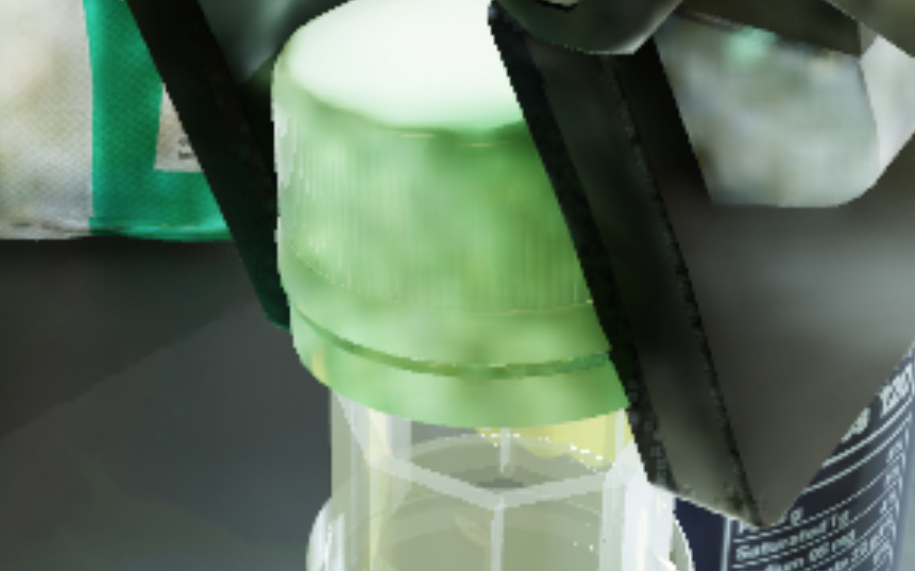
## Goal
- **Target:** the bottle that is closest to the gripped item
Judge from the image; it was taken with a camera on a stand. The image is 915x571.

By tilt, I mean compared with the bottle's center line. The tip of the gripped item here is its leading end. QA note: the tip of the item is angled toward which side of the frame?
Right
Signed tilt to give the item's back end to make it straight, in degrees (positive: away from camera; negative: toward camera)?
-9°
